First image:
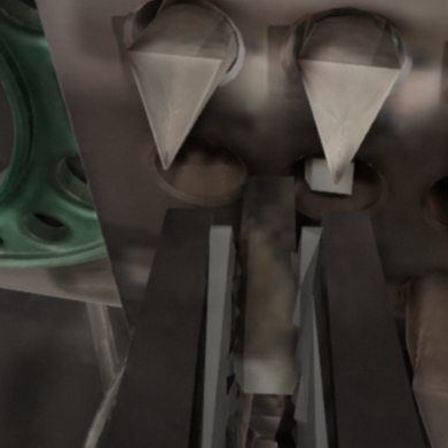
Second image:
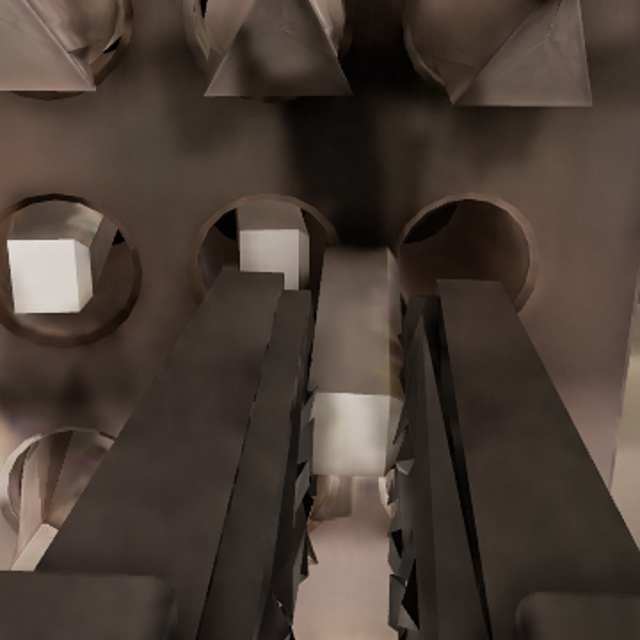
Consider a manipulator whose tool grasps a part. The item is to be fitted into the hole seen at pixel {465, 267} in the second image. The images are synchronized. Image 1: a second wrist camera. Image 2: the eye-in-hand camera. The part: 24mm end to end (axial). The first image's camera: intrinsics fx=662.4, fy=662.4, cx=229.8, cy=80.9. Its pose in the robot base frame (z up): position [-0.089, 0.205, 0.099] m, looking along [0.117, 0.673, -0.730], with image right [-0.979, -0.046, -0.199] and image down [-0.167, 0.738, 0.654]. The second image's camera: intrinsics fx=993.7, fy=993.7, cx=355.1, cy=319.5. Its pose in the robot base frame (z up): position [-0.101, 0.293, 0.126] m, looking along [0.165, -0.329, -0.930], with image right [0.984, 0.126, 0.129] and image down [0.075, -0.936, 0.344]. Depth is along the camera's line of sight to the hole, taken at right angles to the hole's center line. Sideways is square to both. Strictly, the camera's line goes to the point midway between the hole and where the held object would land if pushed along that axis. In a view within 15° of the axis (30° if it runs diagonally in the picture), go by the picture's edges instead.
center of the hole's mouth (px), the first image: [198, 172]
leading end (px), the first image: [268, 194]
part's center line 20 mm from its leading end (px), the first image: [266, 341]
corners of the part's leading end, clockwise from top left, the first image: [243, 175], [294, 176], [292, 212], [244, 211]
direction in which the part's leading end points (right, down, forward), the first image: [0.06, -0.57, 0.82]
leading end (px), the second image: [360, 278]
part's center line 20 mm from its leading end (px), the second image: [355, 405]
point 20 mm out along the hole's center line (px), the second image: [534, 355]
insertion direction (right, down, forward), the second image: [-0.13, -0.34, 0.93]
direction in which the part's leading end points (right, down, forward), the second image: [0.02, -0.45, 0.89]
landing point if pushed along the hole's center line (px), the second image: [357, 270]
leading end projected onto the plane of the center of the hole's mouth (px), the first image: [271, 181]
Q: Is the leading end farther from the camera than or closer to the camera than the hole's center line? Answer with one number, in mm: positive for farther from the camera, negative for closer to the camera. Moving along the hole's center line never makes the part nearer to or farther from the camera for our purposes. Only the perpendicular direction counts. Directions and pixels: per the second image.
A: -5
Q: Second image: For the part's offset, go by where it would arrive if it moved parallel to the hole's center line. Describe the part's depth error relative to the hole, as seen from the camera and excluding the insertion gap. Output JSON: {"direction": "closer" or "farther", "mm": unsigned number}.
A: {"direction": "closer", "mm": 5}
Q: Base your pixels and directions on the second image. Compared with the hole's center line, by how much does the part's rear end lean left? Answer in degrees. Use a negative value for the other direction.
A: +10.7
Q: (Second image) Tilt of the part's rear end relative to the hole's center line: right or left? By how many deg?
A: left, 10.7°
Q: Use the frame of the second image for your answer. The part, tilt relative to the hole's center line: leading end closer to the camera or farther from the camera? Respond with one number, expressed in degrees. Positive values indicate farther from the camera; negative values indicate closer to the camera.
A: -1.1
